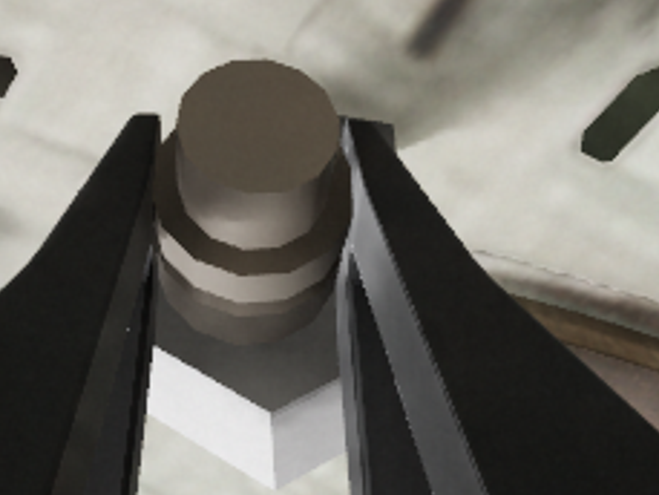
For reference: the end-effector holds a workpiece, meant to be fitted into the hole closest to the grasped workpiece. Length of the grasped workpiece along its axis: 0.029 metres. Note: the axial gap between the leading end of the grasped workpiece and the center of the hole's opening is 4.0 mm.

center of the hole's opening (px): [275, 259]
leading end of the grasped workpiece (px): [246, 259]
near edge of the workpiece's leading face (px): [250, 346]
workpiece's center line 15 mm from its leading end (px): [253, 195]
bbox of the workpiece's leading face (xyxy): [156, 181, 335, 345]
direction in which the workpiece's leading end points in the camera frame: [-0.07, 0.59, 0.81]
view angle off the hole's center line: 32°
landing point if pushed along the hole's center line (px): [248, 276]

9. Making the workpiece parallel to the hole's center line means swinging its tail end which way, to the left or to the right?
left

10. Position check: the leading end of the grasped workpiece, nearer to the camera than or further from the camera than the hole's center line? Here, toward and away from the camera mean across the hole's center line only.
nearer

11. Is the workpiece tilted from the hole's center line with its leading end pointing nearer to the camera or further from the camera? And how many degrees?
6° further

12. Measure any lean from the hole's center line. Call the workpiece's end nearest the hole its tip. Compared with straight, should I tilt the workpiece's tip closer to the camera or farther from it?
Closer to the camera.

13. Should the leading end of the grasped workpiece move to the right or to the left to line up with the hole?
right

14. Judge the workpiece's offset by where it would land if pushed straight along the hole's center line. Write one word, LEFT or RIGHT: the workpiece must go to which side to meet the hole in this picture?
RIGHT
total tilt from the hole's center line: 8°
